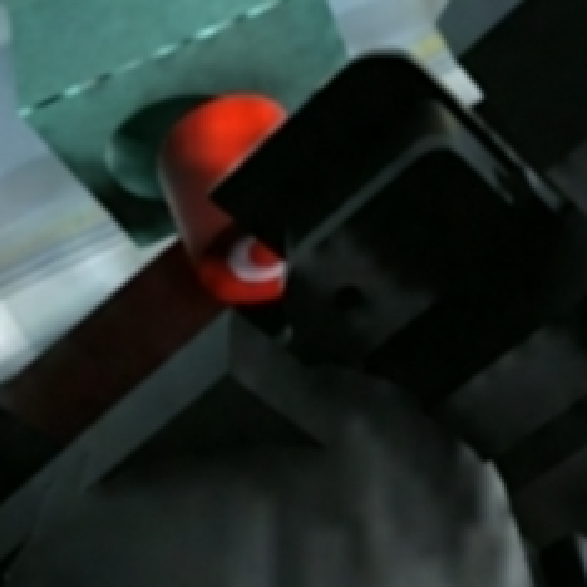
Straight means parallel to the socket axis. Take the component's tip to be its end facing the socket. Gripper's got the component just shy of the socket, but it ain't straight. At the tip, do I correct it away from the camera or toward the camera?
Toward
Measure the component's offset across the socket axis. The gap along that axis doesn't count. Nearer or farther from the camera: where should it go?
farther
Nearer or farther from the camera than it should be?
nearer
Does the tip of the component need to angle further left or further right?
Further right
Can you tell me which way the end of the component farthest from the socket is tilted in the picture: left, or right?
Right
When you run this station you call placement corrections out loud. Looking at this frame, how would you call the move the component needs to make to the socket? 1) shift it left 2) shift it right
1
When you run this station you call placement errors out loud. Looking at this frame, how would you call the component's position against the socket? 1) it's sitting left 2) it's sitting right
2
